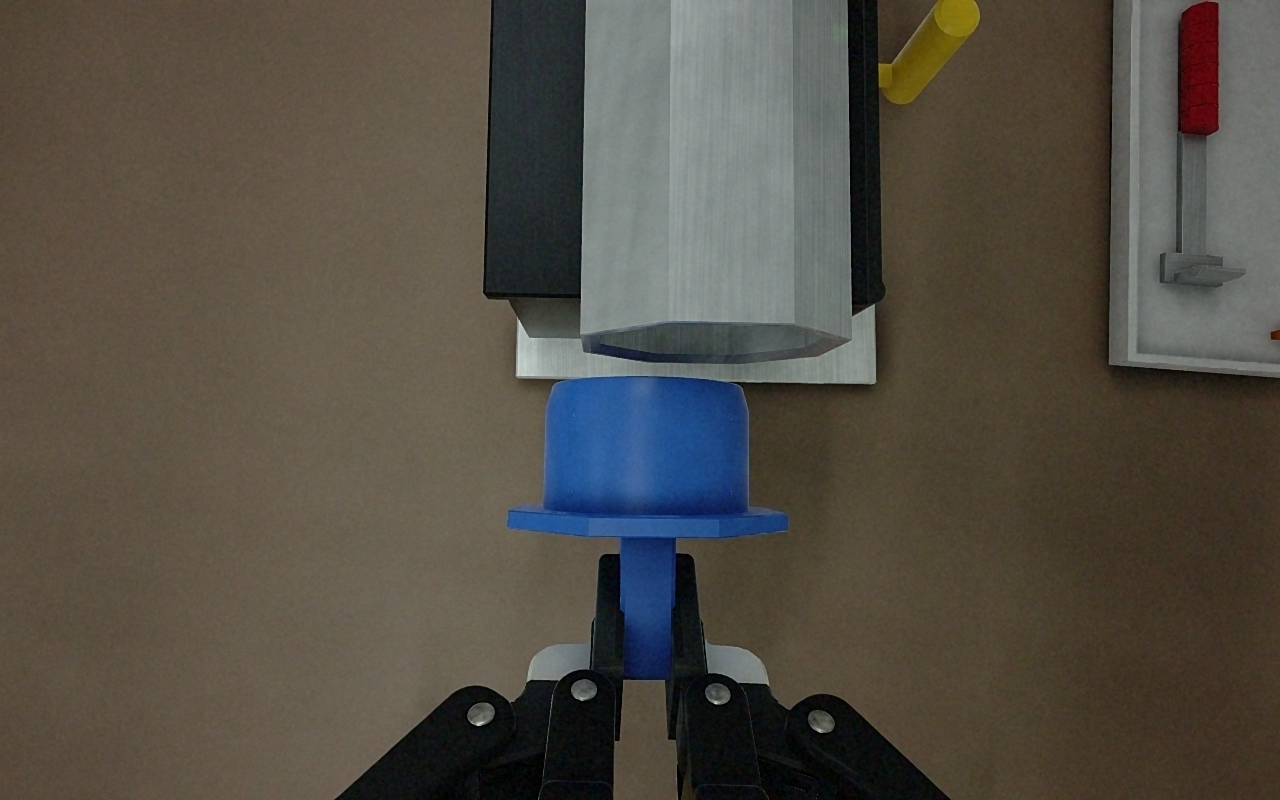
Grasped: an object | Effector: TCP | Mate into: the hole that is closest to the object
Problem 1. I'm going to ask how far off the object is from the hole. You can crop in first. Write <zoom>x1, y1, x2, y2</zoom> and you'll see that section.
<zoom>380, 110, 1070, 800</zoom>
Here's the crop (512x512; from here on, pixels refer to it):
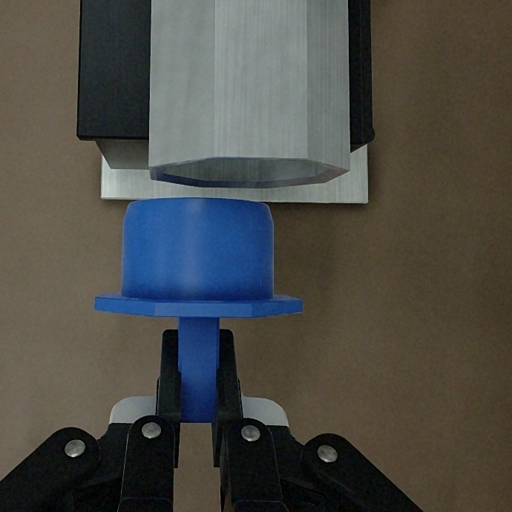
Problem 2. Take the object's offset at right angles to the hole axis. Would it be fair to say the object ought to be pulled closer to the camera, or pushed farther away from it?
pulled
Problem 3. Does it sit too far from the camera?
Yes.
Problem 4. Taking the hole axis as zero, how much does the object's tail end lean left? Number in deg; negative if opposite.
0
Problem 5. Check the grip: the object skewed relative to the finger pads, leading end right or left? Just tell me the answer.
Left
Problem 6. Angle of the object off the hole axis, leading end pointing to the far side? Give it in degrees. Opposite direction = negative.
1
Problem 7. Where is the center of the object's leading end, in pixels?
(198, 205)
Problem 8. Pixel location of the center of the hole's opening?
(244, 175)
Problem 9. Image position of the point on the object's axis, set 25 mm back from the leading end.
(197, 283)
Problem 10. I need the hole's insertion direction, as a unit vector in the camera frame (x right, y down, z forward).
[0.01, -1.00, 0.08]
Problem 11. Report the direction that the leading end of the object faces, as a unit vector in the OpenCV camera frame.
[0.01, -1.00, 0.09]
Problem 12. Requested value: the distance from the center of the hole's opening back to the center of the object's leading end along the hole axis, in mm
8.4
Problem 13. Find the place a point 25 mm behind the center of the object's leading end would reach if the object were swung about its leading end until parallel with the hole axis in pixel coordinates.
(197, 283)
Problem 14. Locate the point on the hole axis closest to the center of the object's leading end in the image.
(244, 202)
